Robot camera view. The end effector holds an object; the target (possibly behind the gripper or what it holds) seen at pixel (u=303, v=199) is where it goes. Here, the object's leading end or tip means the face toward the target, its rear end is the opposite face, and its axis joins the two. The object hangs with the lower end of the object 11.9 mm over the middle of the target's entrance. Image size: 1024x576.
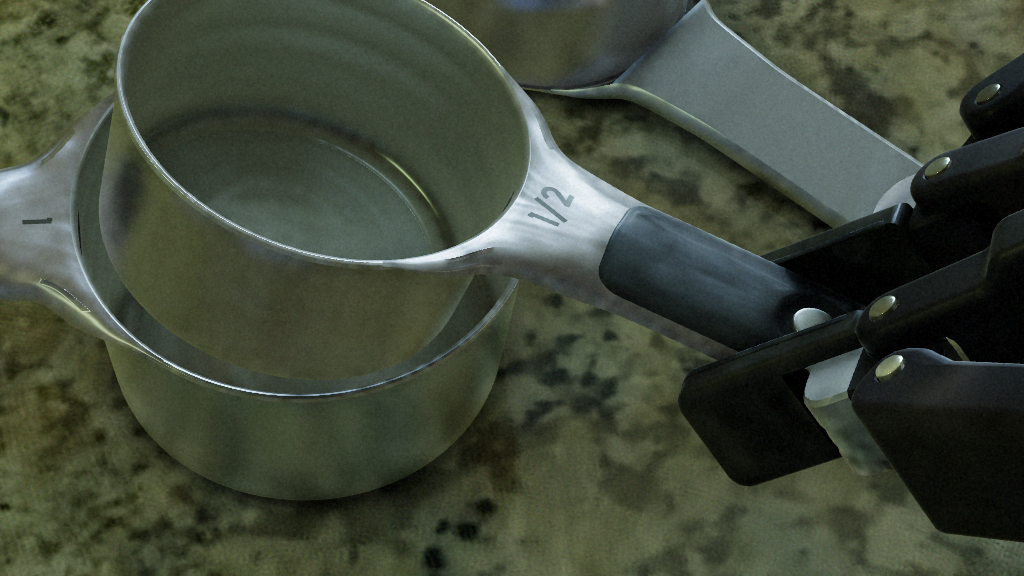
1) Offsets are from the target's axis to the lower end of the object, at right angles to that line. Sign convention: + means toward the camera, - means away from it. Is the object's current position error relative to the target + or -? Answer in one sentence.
The error is +.
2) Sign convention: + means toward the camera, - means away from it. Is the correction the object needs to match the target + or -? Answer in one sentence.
The correction is -.
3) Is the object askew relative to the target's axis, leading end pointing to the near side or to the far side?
near side
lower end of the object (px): [280, 243]
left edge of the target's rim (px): [72, 209]
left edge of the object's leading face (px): [97, 216]
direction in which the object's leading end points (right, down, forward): [-0.29, 0.66, 0.69]
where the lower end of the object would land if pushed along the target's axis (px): [282, 280]
